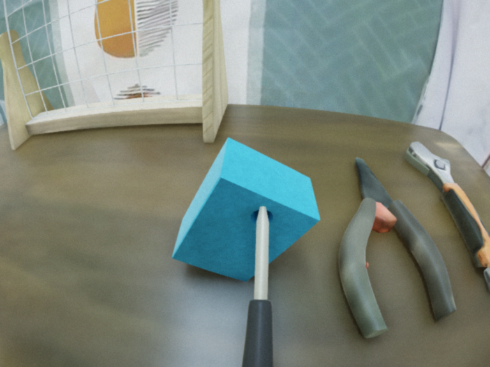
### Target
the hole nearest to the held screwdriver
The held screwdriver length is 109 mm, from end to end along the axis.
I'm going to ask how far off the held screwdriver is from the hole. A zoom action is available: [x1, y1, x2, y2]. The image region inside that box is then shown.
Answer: [200, 150, 320, 270]
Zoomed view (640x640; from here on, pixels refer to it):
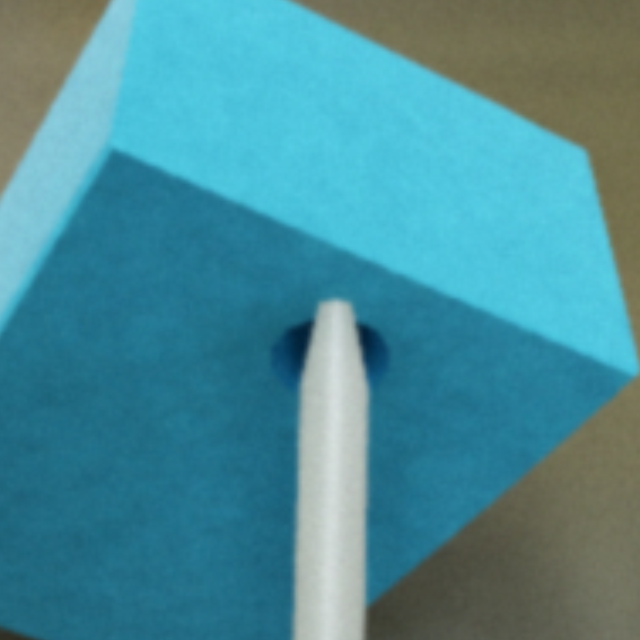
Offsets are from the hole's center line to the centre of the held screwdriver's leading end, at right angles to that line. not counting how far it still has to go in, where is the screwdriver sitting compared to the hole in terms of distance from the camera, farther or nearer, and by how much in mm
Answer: nearer, 6.6 mm
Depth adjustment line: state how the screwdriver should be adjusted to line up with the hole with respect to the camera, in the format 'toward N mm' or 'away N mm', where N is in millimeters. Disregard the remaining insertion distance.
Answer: away 6.6 mm
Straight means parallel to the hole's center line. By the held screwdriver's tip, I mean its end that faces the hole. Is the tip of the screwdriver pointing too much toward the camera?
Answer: Yes
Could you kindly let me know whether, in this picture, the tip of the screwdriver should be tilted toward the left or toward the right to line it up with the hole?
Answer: The tip should be tilted toward the left.
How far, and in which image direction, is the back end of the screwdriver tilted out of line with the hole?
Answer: 1.6° to the left
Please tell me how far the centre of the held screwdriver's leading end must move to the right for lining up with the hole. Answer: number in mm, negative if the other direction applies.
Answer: -0.4
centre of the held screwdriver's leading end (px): [335, 305]
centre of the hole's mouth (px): [330, 360]
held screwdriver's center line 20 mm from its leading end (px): [329, 586]
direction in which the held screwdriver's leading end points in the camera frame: [0.04, -0.91, 0.41]
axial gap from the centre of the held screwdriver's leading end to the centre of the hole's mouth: 0.7 mm
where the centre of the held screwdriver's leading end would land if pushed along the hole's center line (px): [335, 298]
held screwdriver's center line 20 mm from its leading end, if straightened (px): [338, 538]
